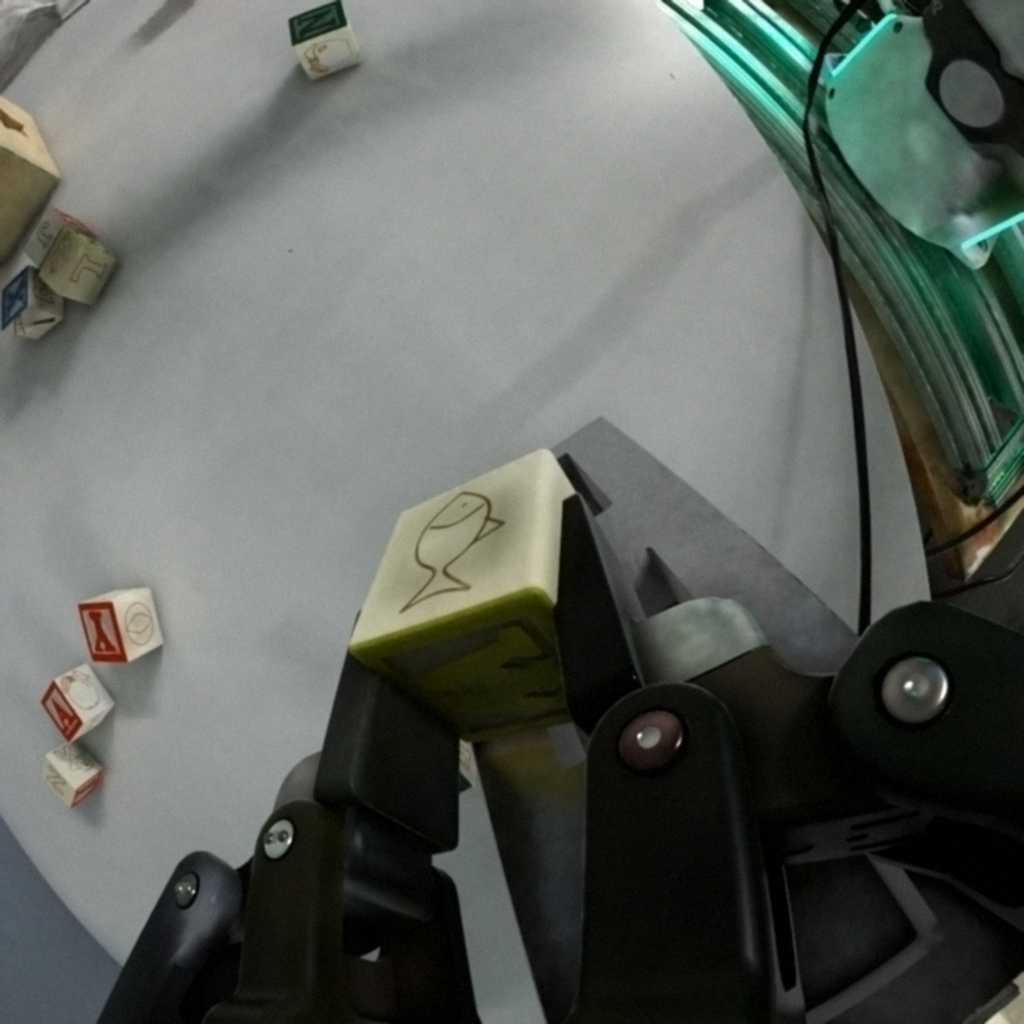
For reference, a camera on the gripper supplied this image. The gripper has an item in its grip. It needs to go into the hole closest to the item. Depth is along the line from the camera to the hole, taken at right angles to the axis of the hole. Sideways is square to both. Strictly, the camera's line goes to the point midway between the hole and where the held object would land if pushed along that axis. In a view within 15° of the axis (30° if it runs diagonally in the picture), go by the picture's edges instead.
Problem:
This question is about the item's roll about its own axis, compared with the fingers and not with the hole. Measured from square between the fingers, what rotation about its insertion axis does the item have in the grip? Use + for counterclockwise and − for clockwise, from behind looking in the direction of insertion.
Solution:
-11.0°
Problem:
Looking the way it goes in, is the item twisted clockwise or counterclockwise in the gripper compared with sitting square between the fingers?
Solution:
It's twisted clockwise in the gripper.
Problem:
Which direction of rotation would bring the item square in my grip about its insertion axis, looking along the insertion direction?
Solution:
Counterclockwise
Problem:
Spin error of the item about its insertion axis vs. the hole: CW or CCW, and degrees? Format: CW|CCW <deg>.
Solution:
CW 20.5
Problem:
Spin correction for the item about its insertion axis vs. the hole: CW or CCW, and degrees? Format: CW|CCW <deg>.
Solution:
CCW 20.5
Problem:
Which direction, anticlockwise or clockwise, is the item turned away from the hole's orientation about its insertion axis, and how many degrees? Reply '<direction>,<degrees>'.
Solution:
clockwise,20.5
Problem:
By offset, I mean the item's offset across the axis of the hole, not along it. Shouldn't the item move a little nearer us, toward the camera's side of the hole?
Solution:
Yes
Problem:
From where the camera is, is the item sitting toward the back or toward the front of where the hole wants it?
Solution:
back
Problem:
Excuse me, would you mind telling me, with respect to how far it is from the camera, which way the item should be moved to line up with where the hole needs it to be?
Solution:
Nearer the camera
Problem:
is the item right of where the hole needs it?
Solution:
no
